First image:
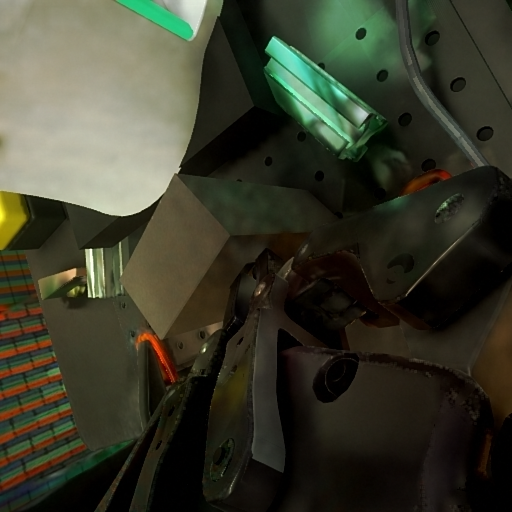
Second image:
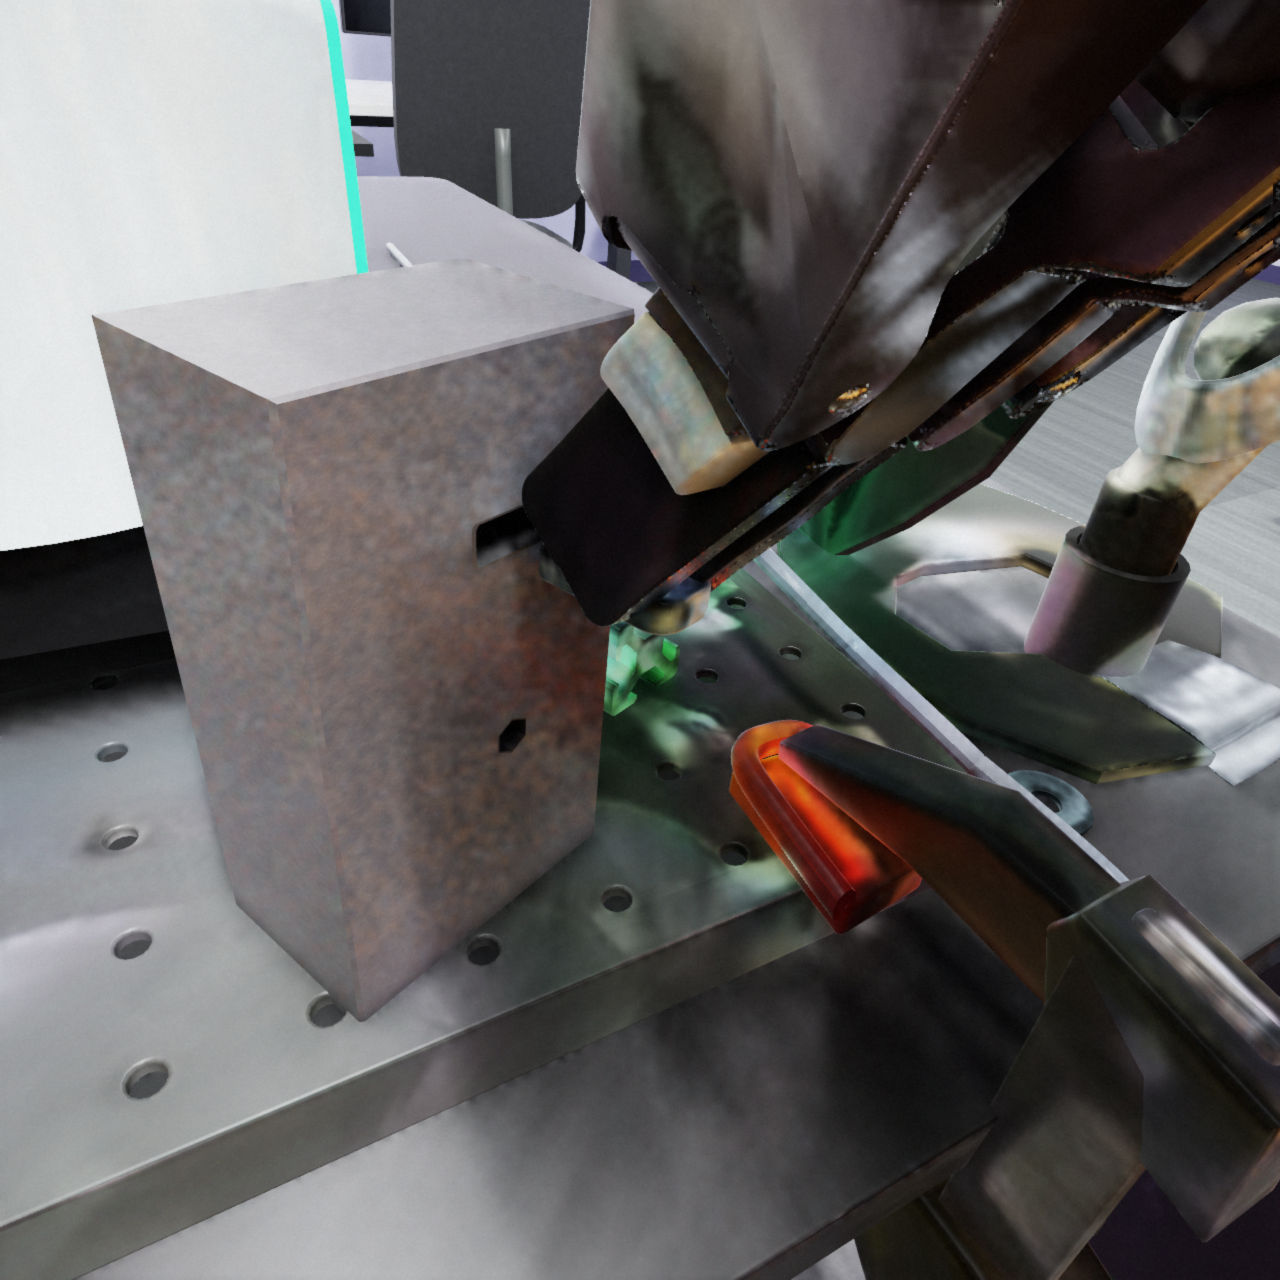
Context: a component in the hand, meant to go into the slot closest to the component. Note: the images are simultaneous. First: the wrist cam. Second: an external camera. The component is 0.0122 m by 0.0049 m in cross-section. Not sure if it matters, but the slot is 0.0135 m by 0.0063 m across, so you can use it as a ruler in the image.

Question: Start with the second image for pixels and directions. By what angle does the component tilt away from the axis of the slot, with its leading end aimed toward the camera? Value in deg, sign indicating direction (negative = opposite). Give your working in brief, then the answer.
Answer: Leading end at (557, 545)
20 mm back along its center line: (668, 599)
If it were straight, that would be at (669, 599)
The difference has a component of 0.9 px toward the camera
At about 3.59 px/mm, that's 0.9 / 3.59 = 0.3 mm
Its tail end leans asin(0.3 / 20) = 1° that way, so its leading end points away from the camera
So: -1

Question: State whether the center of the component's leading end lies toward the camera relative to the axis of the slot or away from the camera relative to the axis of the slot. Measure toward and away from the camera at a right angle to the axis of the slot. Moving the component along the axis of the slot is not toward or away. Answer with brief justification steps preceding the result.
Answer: The second image: leading end at (557, 545), slot at (513, 531)
The first image: leading end at (259, 262), slot at (242, 275)
Let g be the gap along the axis, d the offset away from the second image's camera, and s the offset downward in the second image
s ≈ -0.9 mm
In the second image it looks 6.3 mm out along the axis: 0.78 g + 0.62 d = 6.3
In the first image it looks 8.9 mm across the axis (right is positive): 1.0 d - 0.07 s = 8.9
Solving: g = 1.1 mm, d = 8.8 mm
So: Away

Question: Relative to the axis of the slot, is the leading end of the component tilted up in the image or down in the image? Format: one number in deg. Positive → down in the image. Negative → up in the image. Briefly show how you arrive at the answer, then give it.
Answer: Leading end at (557, 545)
20 mm back along its center line: (668, 599)
If it were straight, that would be at (669, 599)
The difference has a component of 0.1 px up in the image
At about 7.65 px/mm, that's 0.1 / 7.65 = 0.0 mm
Its tail end leans asin(0.0 / 20) = 0° that way
So: 0
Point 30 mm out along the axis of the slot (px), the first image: (289, 330)
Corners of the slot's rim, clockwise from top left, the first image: (245, 264), (255, 262), (238, 286), (229, 288)
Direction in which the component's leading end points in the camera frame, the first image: [-0.61, -0.69, 0.40]
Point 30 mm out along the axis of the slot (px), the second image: (695, 620)
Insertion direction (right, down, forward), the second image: [-0.78, -0.41, 0.48]
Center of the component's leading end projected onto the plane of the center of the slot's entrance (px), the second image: (552, 542)
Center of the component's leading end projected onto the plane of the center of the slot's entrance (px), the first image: (258, 260)
